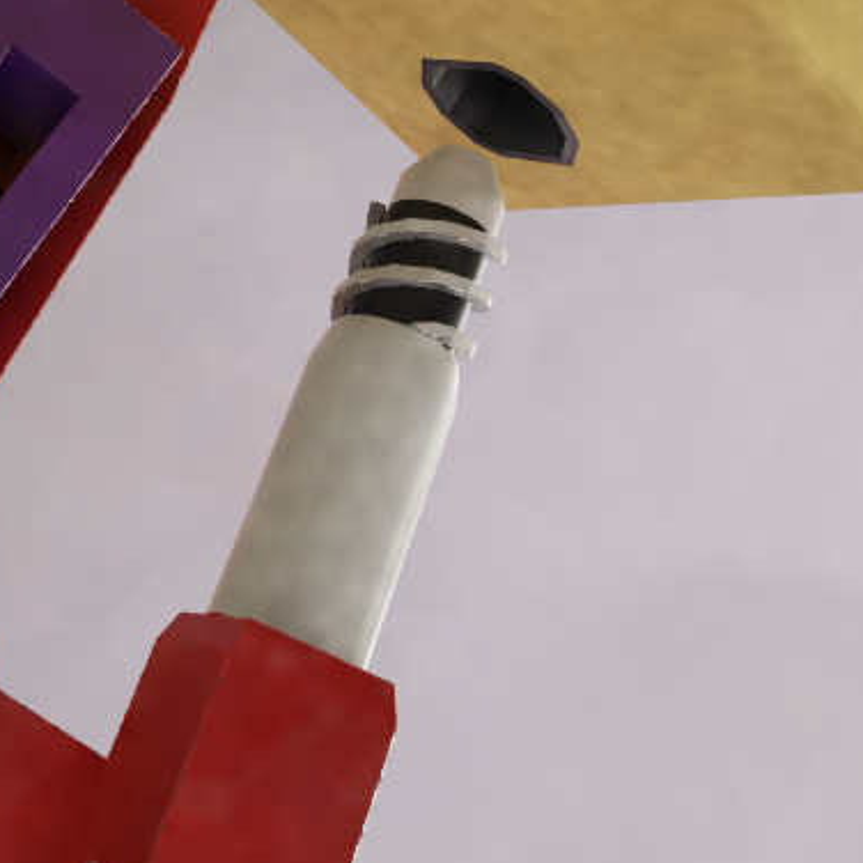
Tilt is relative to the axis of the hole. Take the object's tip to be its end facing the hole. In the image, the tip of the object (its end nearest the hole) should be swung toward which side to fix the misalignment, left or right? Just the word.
right
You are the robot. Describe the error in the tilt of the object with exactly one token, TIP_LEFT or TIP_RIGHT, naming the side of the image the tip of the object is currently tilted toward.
TIP_LEFT
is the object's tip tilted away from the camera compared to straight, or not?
yes
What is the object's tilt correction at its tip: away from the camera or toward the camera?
The tip needs 7° toward the camera.
